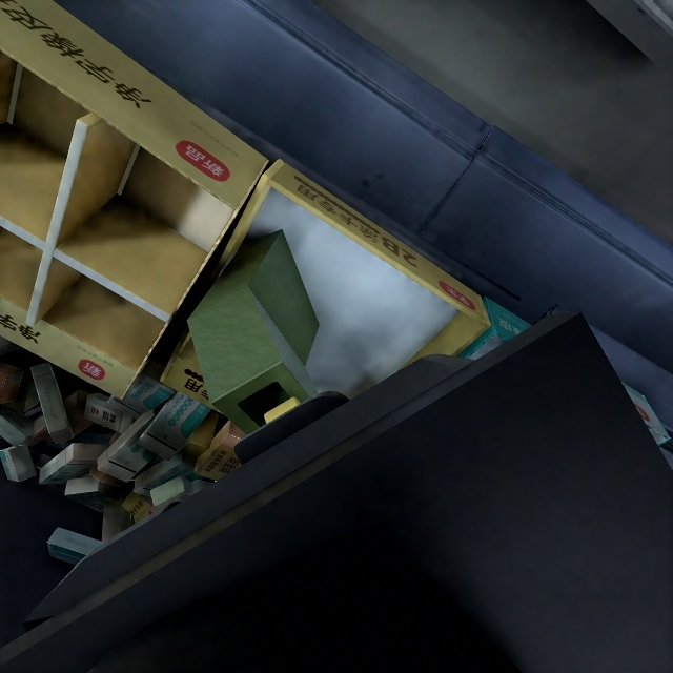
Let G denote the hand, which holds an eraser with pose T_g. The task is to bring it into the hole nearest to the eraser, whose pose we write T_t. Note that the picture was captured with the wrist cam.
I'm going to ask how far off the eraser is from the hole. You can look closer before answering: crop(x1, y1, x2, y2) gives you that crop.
crop(210, 320, 400, 510)
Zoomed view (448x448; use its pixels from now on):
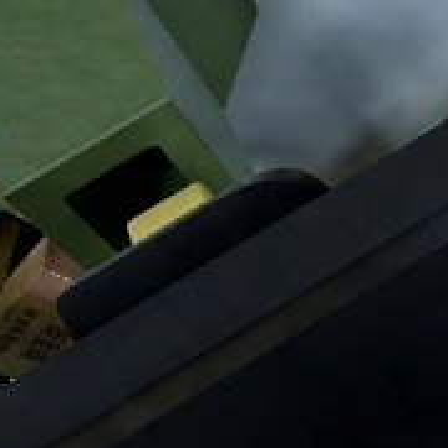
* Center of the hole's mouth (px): x=148, y=213
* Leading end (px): x=195, y=240
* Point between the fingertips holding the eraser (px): x=246, y=417
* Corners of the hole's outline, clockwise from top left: x=60, y=198, x=156, y=142, x=226, y=227, x=142, y=276
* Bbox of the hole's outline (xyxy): [60, 142, 226, 276]
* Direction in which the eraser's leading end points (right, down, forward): [-0.37, -0.58, 0.73]
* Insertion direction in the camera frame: [-0.39, -0.64, 0.67]
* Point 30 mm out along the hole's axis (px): x=209, y=366
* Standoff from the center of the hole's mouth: 4.4 mm
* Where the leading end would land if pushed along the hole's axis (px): x=187, y=220
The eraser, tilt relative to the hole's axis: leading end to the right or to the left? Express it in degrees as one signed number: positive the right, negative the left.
0
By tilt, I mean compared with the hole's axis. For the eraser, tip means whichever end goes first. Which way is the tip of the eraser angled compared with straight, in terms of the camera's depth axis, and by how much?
Away from the camera, 5°
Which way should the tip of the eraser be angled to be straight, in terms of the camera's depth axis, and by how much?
Toward the camera, 5°
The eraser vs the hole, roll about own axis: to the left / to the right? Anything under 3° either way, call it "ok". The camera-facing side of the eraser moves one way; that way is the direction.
ok
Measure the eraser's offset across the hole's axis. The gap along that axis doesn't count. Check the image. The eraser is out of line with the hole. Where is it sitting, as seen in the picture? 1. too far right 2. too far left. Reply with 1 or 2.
1
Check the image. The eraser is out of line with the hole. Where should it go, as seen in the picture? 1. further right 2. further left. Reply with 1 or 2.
2
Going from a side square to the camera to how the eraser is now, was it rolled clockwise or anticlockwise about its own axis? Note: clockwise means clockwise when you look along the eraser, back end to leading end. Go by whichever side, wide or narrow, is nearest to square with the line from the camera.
Anticlockwise
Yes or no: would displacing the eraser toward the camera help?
Yes
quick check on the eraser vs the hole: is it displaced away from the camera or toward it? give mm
away from the camera, 6.0 mm
